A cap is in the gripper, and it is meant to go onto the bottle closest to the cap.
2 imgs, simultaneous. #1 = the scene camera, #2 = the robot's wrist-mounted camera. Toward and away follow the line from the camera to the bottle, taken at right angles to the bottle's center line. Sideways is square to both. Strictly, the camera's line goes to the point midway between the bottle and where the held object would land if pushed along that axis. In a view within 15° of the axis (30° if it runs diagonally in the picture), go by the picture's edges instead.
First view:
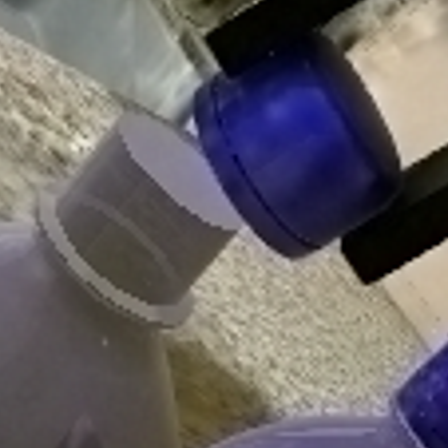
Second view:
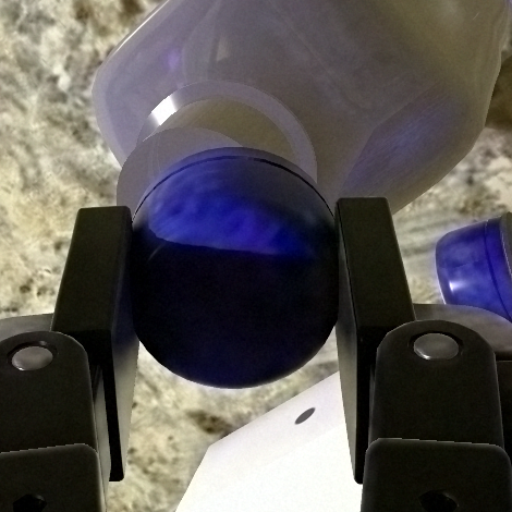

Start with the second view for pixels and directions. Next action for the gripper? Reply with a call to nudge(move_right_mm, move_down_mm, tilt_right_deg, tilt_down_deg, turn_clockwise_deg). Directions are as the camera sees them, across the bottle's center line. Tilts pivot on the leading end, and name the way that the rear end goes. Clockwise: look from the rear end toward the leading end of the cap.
nudge(-8.3, -1.5, -14, -5, 0)
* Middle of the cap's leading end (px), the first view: [253, 171]
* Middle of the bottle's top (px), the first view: [183, 169]
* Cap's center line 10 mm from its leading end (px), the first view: [307, 136]
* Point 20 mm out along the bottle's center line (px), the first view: [270, 71]
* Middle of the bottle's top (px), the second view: [194, 207]
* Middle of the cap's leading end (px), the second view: [232, 241]
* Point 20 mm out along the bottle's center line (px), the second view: [154, 256]
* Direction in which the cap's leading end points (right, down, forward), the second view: [0.09, -0.51, 0.86]
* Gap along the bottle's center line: 7.7 mm
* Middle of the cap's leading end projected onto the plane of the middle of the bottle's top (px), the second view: [245, 222]
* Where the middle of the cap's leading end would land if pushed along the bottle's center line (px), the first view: [220, 208]

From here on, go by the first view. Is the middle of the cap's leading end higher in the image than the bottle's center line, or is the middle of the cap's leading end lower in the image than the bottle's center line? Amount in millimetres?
8.3 mm lower

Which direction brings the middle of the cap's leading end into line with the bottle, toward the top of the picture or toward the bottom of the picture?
Up
